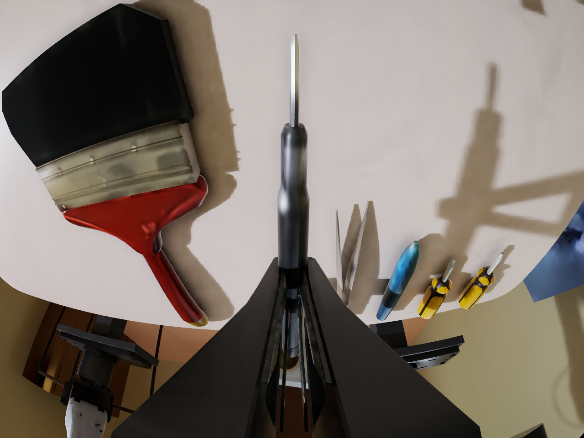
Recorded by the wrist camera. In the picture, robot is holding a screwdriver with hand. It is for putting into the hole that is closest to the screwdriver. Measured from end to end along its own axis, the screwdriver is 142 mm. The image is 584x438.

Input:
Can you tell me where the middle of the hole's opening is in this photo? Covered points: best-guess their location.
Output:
(286, 356)
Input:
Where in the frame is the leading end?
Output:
(291, 349)
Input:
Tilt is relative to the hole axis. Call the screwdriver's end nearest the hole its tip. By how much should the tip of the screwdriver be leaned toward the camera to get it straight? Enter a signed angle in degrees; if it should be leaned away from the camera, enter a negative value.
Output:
-4.1°
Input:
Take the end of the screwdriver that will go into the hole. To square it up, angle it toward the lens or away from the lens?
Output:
Away from the lens
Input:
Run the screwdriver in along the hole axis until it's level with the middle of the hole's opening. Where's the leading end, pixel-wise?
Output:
(292, 352)
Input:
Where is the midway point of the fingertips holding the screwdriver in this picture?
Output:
(291, 271)
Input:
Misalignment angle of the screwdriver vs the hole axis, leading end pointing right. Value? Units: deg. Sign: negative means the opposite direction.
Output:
-4.5
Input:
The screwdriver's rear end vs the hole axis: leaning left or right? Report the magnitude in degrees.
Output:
4.5 deg right
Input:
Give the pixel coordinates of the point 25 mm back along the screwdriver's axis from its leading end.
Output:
(291, 328)
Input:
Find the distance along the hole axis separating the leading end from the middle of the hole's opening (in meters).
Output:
0.0064
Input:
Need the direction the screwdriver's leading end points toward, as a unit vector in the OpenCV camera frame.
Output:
[-0.01, 0.79, 0.61]
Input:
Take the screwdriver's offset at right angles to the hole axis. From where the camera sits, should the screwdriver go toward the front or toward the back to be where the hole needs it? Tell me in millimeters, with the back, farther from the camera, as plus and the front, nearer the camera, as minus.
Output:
-1.7 mm
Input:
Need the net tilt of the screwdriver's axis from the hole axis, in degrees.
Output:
6.1
